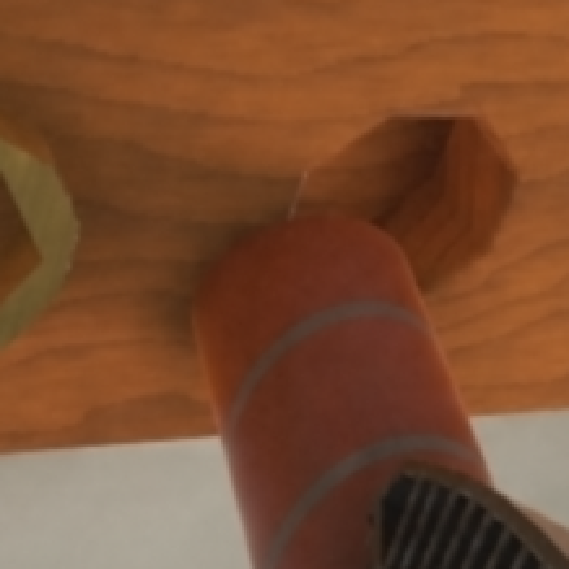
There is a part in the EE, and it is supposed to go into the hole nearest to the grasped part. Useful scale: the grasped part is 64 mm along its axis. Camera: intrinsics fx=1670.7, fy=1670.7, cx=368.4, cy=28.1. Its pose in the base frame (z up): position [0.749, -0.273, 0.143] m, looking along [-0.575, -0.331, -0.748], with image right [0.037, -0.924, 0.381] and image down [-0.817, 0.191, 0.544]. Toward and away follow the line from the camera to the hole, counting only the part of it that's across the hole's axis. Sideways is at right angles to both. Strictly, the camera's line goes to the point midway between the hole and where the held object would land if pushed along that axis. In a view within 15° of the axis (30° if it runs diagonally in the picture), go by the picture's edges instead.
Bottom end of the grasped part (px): [299, 292]
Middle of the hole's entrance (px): [400, 217]
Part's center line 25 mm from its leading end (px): [357, 474]
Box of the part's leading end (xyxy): [190, 209, 405, 369]
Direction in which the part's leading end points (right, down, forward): [-0.25, -0.58, 0.77]
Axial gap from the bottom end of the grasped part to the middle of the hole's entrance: 2.0 mm
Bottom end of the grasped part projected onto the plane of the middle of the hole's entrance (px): [293, 280]

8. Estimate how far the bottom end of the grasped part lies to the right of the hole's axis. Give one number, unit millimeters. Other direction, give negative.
-13.6

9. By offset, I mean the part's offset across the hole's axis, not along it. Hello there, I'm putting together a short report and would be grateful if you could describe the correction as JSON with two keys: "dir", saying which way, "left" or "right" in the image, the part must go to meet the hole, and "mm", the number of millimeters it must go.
{"dir": "right", "mm": 13.6}

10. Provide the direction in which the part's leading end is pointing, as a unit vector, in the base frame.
[0.02, -0.13, -0.99]

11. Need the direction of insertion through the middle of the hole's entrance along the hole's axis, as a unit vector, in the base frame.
[0.00, 0.00, -1.00]

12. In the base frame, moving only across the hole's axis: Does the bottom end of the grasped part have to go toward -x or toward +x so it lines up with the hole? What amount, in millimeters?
+x, 5.3 mm

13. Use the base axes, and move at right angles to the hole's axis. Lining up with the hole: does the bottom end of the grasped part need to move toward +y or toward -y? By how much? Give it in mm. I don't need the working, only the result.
-y, 12.5 mm

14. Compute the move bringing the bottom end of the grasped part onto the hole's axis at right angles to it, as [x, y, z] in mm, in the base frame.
[5.3, -12.5, 0.0]

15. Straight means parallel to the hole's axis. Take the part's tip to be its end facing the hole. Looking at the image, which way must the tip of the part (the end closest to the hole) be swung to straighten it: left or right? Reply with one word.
left

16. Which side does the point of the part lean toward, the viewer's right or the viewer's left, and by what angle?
The viewer's right, 7.5°
